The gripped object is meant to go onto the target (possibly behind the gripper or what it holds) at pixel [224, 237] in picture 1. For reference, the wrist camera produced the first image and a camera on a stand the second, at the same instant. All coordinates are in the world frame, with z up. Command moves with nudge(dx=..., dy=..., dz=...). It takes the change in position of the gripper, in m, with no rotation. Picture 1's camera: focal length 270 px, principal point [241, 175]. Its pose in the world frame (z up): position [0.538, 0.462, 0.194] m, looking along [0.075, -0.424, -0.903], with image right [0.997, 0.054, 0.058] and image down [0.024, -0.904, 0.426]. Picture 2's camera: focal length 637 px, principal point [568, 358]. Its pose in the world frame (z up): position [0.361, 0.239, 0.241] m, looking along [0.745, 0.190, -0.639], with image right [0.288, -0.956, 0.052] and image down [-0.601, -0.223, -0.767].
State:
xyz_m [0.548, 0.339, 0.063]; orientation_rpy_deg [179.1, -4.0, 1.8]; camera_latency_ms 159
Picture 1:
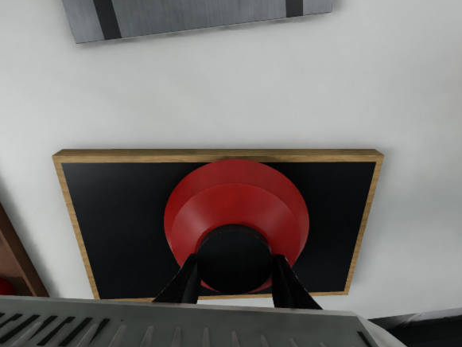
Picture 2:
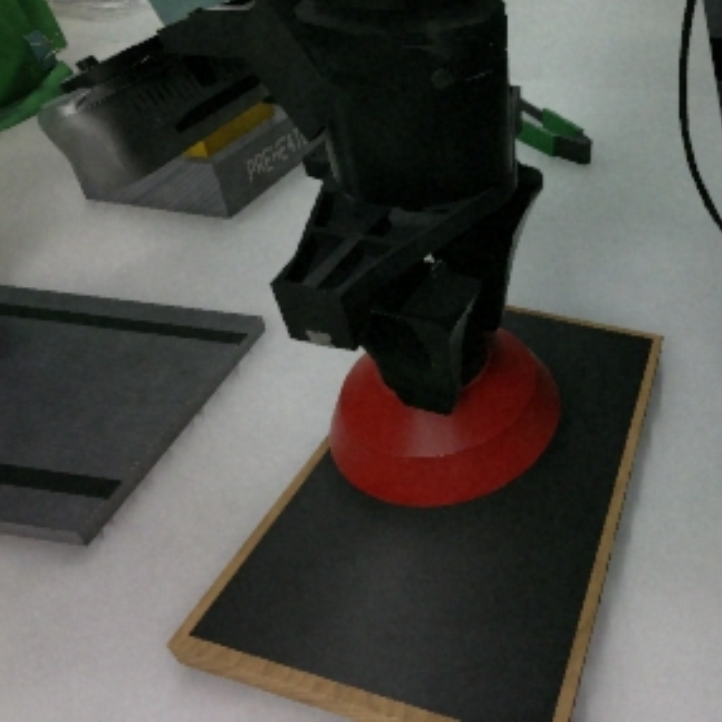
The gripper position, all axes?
[0.548, 0.339, 0.063]

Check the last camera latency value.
159 ms

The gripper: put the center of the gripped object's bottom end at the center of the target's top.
nudge(dx=-0.008, dy=-0.018, dz=-0.013)
